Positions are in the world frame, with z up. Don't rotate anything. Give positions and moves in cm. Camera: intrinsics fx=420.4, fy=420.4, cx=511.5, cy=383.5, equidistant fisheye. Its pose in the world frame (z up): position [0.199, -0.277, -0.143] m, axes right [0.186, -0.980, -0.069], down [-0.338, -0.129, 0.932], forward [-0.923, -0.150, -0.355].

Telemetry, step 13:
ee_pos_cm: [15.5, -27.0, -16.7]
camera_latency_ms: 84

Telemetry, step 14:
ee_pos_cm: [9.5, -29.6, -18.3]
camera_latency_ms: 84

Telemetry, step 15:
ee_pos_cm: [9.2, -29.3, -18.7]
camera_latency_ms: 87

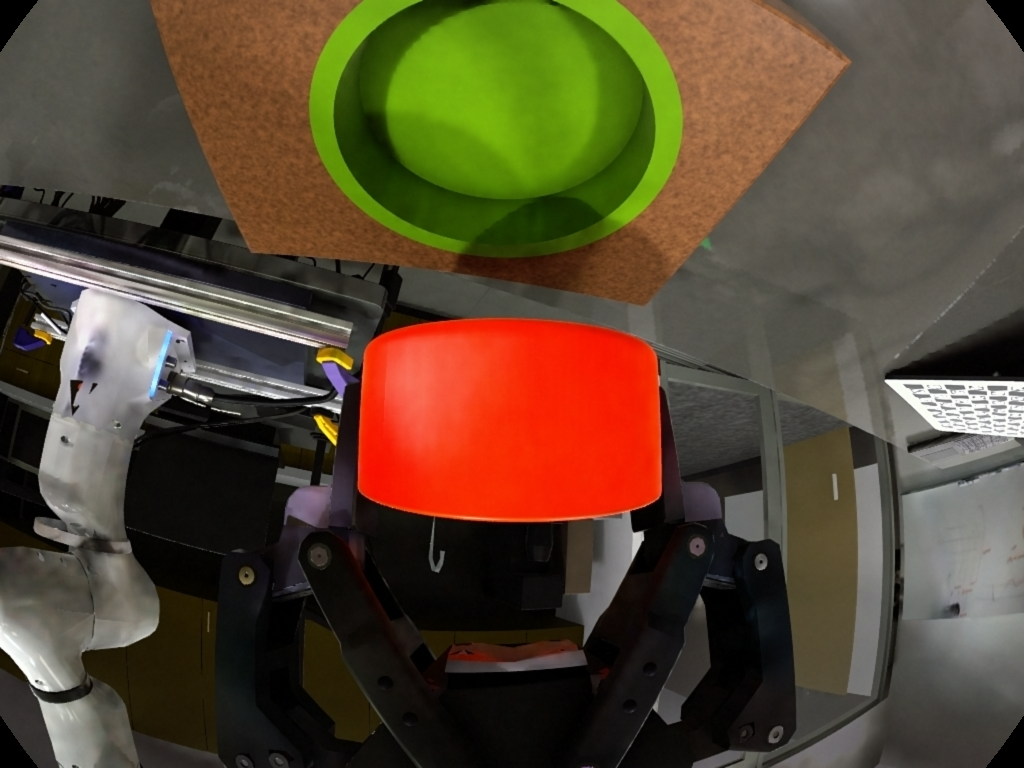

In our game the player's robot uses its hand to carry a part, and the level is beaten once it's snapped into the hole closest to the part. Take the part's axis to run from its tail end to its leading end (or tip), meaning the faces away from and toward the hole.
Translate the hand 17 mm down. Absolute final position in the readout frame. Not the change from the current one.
[9.2, -29.3, -20.4]
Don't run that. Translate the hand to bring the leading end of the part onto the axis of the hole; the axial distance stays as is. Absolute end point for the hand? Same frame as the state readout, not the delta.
[12.3, -27.9, -18.7]
